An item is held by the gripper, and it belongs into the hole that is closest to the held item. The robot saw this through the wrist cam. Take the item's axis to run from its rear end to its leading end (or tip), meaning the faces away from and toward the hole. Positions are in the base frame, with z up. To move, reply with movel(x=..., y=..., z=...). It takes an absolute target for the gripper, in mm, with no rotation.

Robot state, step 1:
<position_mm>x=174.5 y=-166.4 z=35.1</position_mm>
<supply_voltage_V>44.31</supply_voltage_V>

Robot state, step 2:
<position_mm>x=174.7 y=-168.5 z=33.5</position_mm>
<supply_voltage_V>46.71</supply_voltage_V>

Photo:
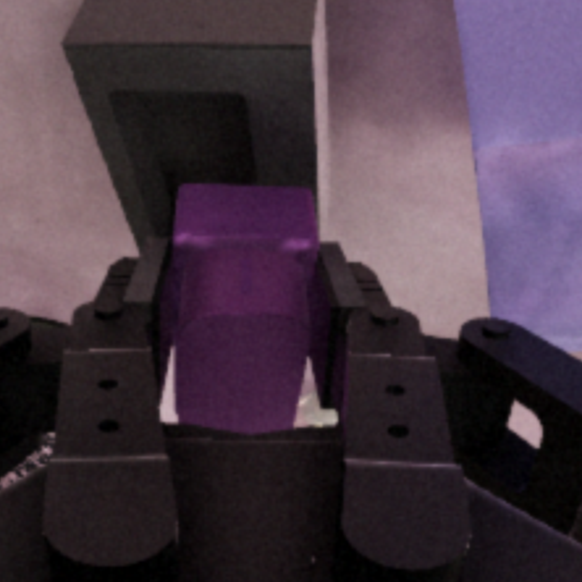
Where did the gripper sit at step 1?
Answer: x=174.5 y=-166.4 z=35.1

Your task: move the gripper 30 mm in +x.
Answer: movel(x=204.7, y=-168.5, z=33.5)
